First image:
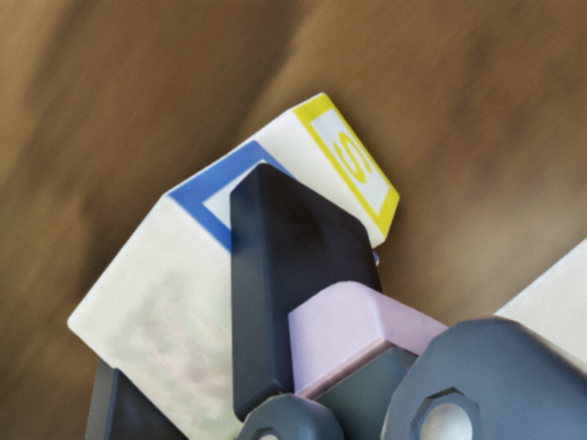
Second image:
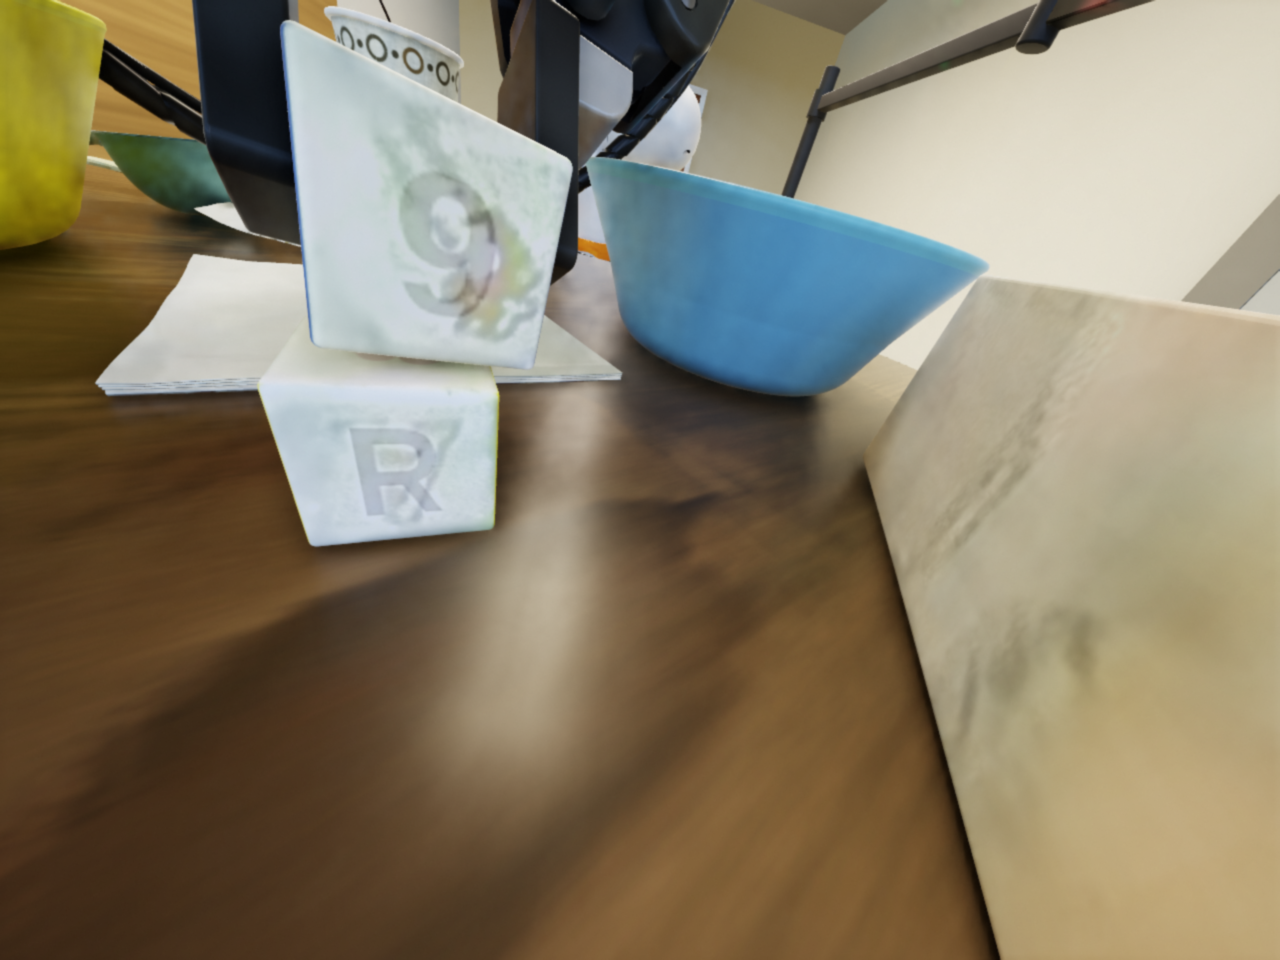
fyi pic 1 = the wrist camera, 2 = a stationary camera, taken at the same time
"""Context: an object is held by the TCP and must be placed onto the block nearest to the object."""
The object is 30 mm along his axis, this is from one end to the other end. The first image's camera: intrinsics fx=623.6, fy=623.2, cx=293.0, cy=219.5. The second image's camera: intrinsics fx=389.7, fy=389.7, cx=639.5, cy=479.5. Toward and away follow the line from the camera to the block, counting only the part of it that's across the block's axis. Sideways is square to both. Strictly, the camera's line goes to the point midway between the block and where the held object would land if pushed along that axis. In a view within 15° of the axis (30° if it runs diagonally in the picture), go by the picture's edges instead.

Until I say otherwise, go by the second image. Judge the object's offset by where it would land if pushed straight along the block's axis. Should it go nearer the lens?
Yes
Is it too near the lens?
No
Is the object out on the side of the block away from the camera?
Yes
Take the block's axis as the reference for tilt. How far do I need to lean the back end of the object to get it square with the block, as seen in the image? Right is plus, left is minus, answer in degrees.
-7°
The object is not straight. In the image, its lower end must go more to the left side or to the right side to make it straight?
right
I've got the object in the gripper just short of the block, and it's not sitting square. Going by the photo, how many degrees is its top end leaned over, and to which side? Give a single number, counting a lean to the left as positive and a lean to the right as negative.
-7°
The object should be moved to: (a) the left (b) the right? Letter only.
a
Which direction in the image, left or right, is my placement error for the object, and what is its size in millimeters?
Right, 4 mm
